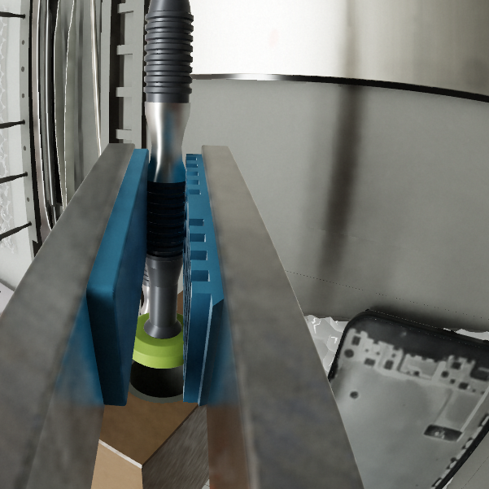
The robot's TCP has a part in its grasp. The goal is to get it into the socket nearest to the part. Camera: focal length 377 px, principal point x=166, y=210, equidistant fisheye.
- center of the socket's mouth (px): x=162, y=373
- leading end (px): x=162, y=345
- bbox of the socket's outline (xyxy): [128, 352, 197, 397]
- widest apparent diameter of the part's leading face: 77 px
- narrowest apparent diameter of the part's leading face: 47 px
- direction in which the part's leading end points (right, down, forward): [-0.02, 0.95, 0.31]
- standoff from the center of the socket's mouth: 17.8 mm
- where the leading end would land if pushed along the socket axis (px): x=162, y=393
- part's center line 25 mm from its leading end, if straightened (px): x=163, y=256
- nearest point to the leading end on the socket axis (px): x=163, y=326
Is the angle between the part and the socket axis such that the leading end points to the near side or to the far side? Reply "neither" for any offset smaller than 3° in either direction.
neither
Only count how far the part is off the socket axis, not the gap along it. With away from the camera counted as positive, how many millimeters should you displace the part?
8.7 mm
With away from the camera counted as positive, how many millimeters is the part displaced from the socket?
-8.7 mm
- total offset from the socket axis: 8.7 mm
